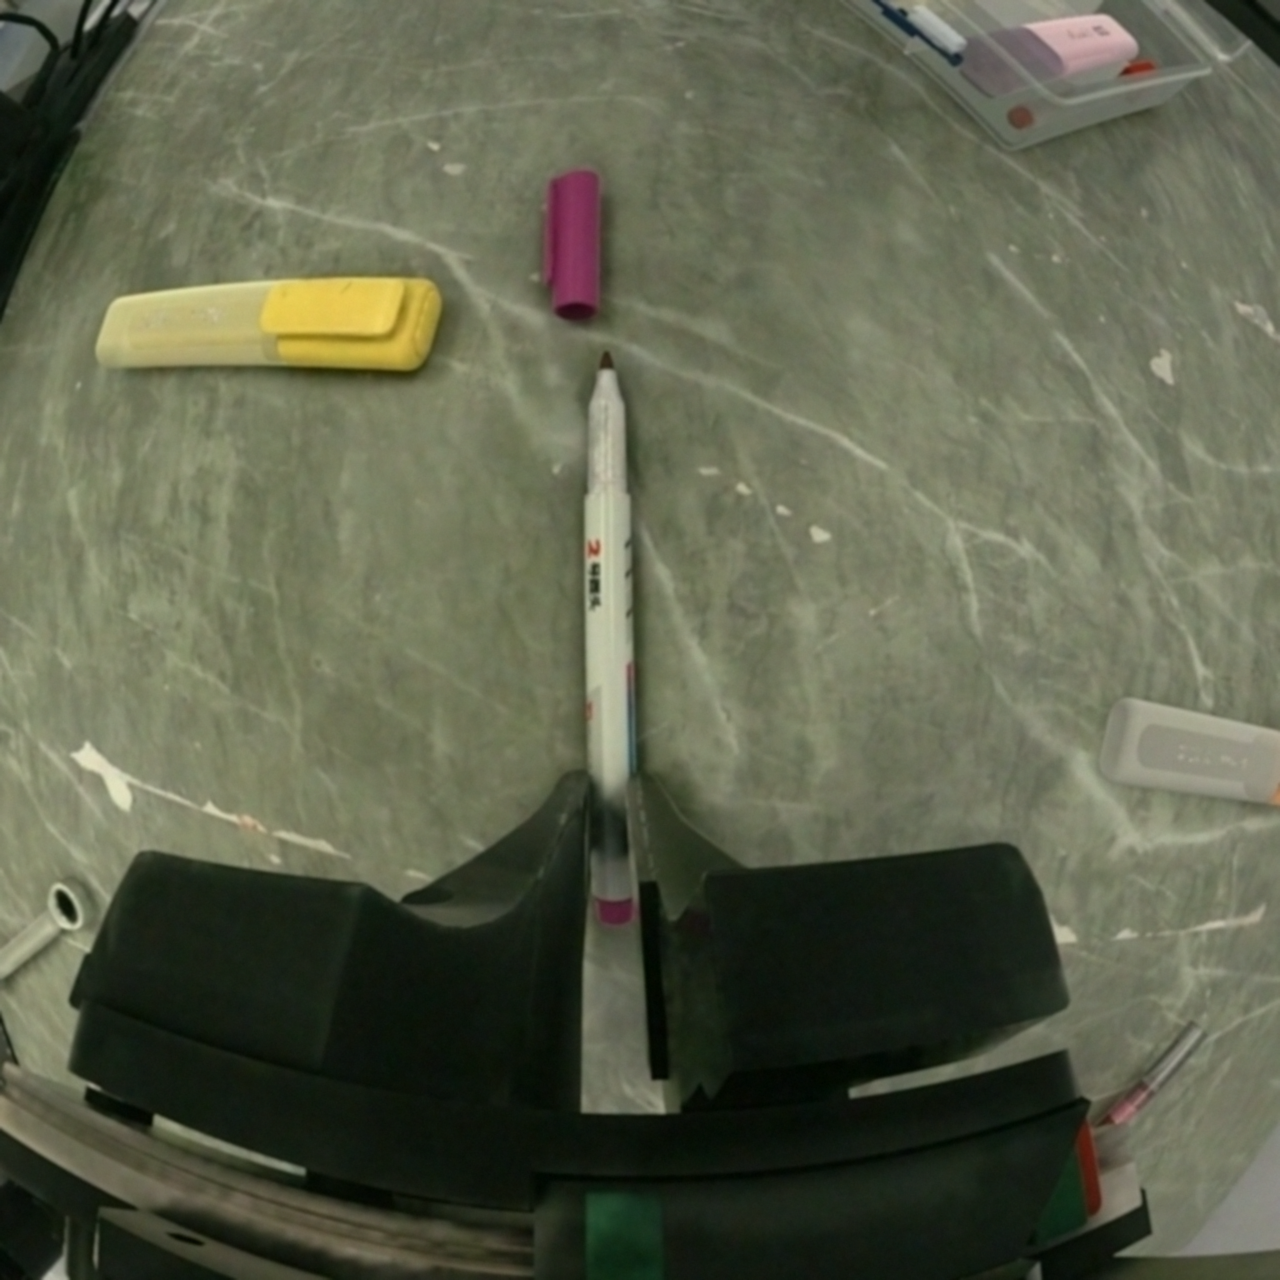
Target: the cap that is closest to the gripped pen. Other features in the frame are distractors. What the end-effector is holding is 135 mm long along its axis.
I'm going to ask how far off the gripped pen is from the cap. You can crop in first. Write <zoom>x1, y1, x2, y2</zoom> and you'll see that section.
<zoom>500, 240, 710, 450</zoom>
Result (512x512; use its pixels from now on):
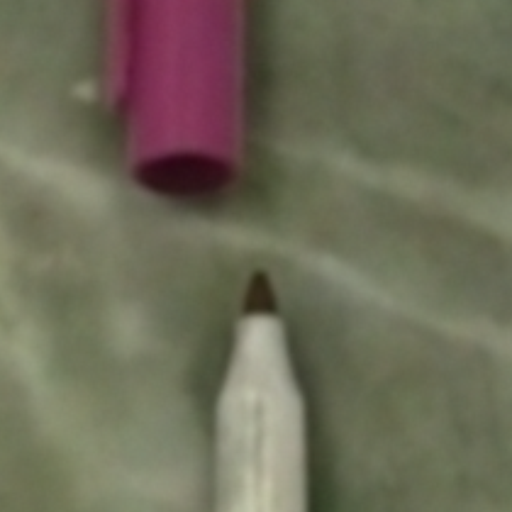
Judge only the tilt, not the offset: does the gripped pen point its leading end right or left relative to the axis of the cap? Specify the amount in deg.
right, 1 degree
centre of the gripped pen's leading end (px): (259, 270)
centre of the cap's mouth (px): (184, 175)
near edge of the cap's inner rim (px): (183, 153)
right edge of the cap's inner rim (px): (233, 174)
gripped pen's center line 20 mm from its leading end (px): (260, 466)
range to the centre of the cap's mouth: 15.8 cm
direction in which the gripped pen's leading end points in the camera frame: [-0.01, -1.00, -0.06]
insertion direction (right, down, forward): [-0.03, -1.00, -0.05]
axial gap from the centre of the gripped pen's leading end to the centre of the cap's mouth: 10.8 mm
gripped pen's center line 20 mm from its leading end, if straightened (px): (263, 465)
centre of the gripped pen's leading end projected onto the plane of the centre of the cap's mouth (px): (258, 172)
